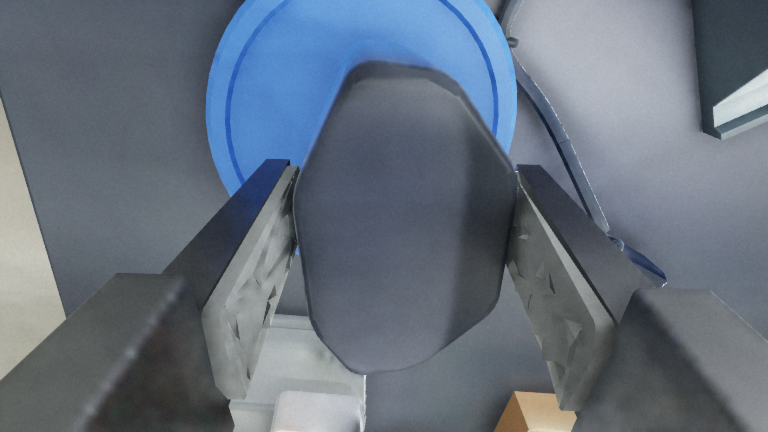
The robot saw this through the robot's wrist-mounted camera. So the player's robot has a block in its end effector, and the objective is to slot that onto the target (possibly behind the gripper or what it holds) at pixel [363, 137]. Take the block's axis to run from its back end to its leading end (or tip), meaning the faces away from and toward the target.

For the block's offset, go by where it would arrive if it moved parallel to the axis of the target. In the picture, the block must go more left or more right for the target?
More left
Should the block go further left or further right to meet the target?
left
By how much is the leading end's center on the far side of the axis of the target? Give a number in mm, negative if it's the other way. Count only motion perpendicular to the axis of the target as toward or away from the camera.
-0.1
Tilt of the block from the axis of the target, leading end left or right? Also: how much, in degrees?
0.7 degrees left
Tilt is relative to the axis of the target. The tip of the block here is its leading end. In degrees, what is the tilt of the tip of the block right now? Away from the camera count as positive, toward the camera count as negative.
+2.8°
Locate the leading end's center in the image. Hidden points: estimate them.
[388, 166]
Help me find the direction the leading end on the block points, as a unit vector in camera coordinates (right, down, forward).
[-0.07, -0.45, 0.89]
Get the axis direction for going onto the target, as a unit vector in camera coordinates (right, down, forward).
[-0.06, -0.49, 0.87]
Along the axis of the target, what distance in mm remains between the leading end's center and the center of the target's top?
25.7 mm
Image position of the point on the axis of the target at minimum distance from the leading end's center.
[364, 169]
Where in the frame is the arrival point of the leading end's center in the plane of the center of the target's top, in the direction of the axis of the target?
[383, 134]
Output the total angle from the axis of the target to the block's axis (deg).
2.9
